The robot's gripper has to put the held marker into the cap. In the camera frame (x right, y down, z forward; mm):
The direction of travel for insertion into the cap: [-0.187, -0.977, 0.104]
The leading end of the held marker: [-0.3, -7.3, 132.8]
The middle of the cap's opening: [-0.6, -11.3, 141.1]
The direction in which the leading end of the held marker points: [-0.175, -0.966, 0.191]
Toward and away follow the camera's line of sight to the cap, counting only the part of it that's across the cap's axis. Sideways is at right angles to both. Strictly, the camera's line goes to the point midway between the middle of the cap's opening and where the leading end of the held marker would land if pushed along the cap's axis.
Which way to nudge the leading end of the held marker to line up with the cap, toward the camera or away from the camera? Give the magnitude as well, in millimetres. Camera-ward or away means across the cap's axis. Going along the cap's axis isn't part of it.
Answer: 7.8 mm away
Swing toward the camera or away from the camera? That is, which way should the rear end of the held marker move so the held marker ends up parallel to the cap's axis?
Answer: Away
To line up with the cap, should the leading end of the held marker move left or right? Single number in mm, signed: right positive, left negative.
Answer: 0.3
